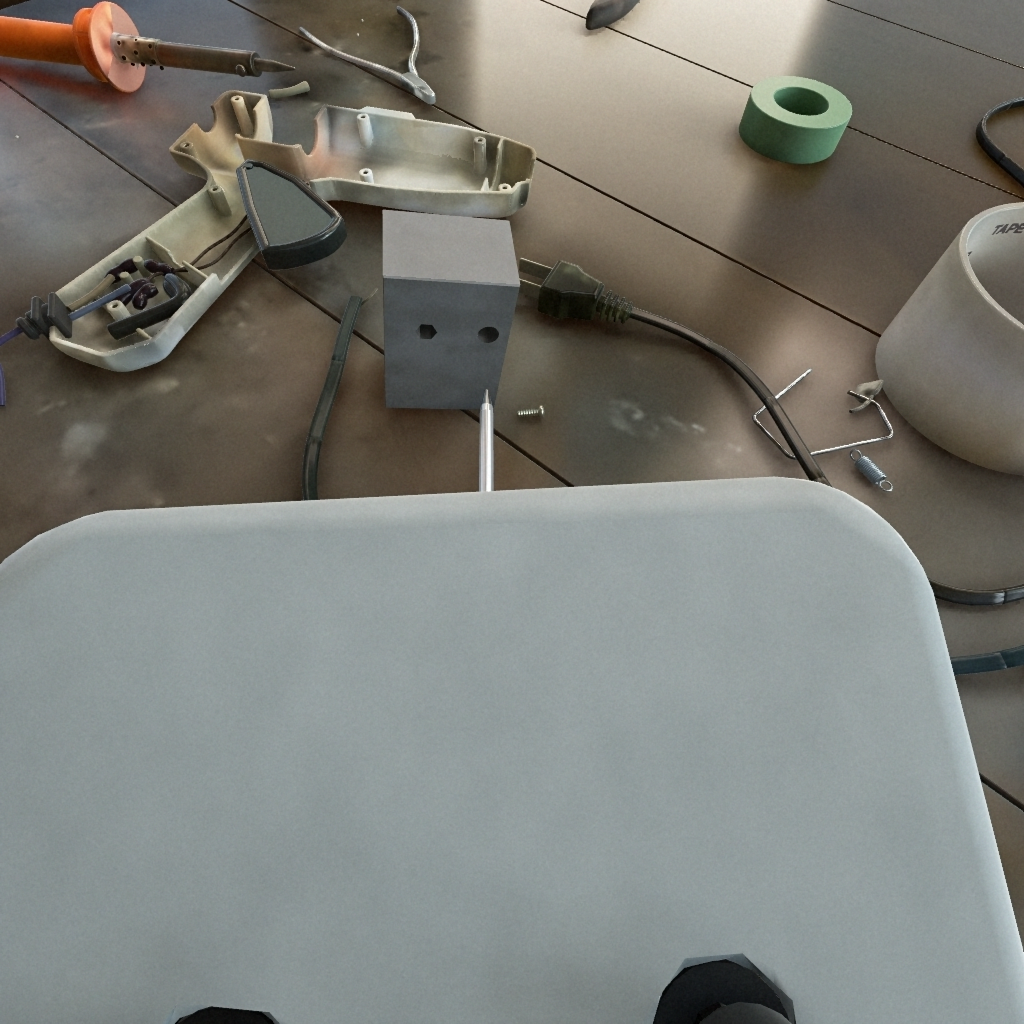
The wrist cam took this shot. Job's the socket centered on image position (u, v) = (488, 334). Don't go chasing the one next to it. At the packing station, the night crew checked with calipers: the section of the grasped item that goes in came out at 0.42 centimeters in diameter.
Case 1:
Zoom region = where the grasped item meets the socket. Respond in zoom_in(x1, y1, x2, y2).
zoom_in(400, 290, 610, 500)
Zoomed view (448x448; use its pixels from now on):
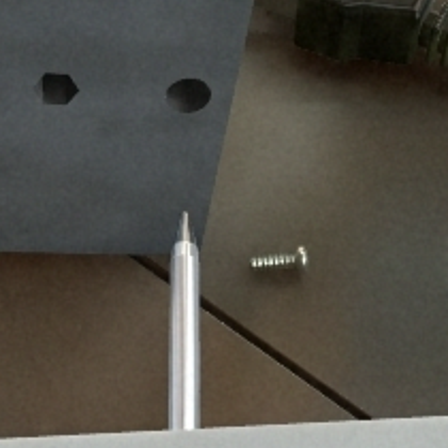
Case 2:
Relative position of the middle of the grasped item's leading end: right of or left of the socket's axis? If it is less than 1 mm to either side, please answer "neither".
Left
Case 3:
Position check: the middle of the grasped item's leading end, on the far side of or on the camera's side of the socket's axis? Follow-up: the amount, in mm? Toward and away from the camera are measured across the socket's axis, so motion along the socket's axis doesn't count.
Far side, 9.5 mm
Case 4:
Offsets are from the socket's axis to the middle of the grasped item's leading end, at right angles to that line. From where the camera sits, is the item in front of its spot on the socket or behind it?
behind
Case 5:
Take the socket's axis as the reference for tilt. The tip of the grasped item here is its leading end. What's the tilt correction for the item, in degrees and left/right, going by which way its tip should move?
5° left
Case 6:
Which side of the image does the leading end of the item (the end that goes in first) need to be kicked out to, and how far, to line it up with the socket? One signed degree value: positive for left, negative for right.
5°
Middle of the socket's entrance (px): (188,95)
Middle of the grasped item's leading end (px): (184,213)
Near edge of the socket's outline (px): (186,78)
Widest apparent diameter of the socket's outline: 46 px
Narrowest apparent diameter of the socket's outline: 34 px
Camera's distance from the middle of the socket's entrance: 20.3 cm
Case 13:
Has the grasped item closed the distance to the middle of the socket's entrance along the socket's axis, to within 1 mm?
No
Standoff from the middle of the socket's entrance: 14.6 mm
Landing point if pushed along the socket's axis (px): (176,143)
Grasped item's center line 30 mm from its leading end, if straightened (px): (203,376)
